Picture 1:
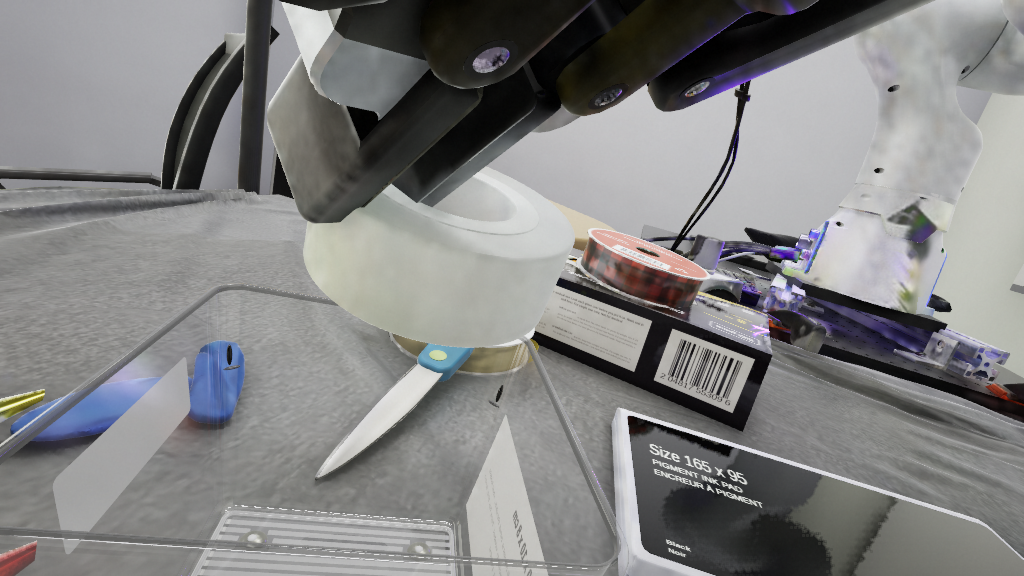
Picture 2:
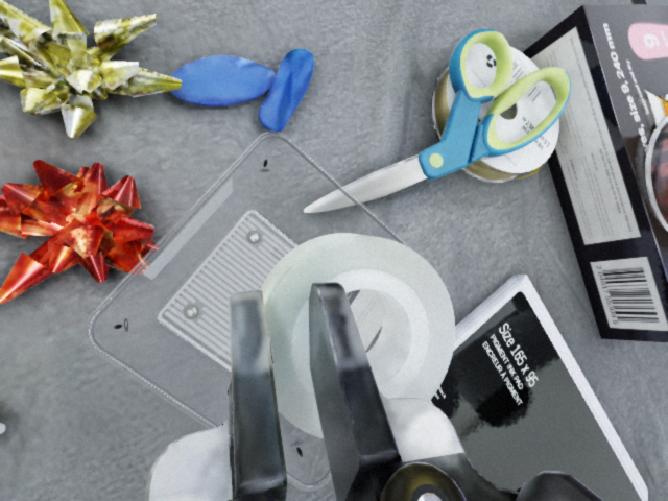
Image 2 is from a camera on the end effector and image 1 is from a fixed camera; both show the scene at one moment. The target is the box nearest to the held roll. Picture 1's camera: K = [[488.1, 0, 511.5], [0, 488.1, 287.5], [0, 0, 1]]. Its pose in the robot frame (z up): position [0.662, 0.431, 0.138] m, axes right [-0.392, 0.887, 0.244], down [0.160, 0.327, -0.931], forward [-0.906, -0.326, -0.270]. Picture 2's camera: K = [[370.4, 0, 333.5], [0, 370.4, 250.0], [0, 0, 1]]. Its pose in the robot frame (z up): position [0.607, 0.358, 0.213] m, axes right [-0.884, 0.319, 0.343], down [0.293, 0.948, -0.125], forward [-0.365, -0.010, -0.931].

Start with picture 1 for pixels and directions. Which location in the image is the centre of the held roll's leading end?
(430, 271)
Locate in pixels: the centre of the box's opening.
(367, 381)
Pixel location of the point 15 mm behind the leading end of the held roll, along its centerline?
(449, 210)
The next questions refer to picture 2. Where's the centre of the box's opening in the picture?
(294, 303)
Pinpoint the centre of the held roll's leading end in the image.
(342, 320)
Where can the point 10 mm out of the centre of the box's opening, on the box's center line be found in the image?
(301, 303)
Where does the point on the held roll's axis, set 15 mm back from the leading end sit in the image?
(357, 336)
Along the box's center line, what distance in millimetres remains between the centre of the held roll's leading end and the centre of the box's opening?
29.0 mm
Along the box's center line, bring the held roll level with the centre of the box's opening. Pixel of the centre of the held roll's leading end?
(313, 316)
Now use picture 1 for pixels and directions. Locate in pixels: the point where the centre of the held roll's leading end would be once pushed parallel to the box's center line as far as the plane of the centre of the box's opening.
(406, 385)
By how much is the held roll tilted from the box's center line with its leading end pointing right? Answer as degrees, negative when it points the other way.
-3
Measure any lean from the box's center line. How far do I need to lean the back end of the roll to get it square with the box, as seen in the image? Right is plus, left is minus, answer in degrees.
-3°
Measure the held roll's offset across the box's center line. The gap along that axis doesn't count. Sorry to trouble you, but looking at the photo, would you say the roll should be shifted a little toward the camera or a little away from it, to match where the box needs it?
toward
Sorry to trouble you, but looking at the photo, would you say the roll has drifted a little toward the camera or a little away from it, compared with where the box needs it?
away
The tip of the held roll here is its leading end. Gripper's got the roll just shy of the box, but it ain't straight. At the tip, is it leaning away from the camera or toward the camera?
Away
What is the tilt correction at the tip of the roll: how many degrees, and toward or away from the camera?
13° toward the camera
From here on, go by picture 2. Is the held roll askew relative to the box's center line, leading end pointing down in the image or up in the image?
up
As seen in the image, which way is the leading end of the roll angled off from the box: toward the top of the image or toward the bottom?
top
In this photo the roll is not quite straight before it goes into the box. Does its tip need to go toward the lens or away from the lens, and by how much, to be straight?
Toward the lens, 4°
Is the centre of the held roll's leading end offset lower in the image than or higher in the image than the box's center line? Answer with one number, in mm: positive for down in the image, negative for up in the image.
4.3
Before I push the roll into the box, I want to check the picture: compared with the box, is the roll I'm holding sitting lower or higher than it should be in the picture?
lower
